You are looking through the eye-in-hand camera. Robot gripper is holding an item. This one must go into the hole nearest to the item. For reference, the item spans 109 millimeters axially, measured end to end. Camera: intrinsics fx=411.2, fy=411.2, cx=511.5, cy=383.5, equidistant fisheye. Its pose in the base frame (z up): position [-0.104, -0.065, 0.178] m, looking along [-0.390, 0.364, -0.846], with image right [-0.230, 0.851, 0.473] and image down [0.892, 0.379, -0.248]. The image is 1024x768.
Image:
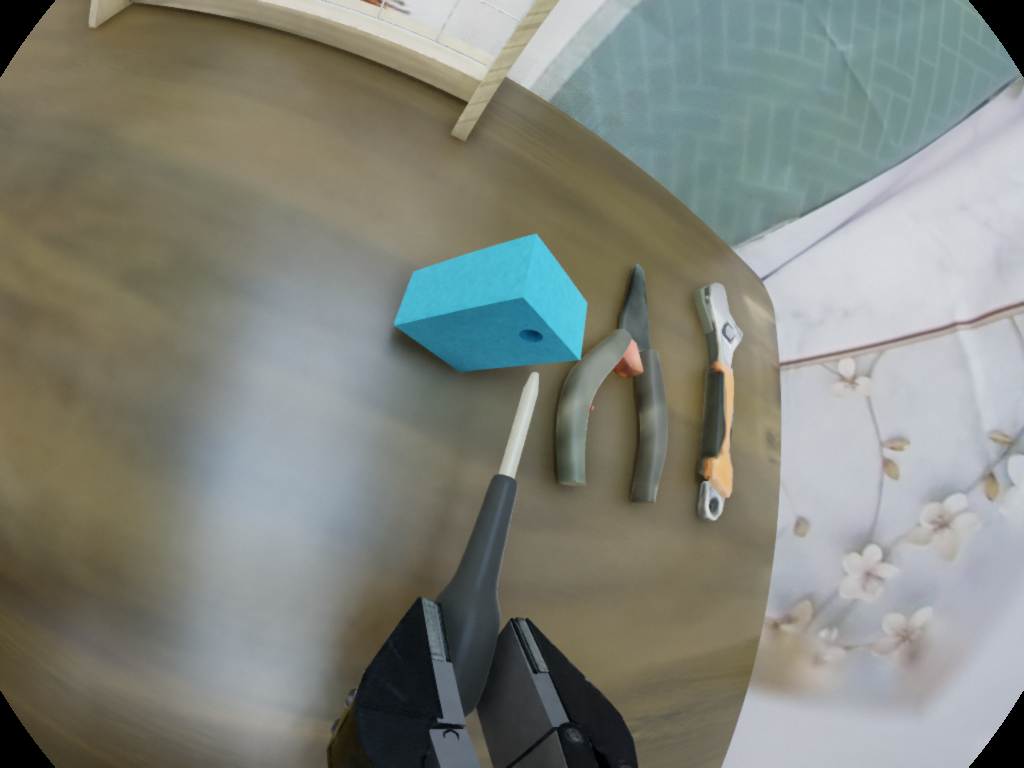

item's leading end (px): (535, 373)
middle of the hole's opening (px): (530, 335)
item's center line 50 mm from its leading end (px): (491, 529)
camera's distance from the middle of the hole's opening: 15.4 cm
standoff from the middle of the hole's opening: 0.021 m

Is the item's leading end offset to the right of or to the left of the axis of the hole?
right

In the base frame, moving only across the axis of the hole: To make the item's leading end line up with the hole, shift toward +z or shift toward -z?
-z

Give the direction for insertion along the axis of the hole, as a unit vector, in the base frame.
[-1.00, -0.05, 0.00]

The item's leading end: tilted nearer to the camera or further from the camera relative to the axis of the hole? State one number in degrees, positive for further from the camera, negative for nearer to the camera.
1.3

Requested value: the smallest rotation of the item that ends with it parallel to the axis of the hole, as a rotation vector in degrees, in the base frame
[0, -1, 5]

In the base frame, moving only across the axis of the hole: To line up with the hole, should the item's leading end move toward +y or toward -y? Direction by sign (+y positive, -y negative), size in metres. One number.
0.003

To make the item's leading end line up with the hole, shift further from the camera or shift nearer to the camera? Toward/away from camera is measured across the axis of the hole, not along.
further

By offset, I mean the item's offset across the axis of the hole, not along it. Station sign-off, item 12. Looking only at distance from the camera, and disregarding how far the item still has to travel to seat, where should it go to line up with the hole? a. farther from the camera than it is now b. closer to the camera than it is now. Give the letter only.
a

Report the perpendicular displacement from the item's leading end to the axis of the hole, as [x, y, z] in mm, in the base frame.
[-0.2, 3.3, -15.3]

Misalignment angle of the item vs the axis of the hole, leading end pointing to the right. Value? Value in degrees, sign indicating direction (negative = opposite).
4.9
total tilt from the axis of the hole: 5.0 degrees
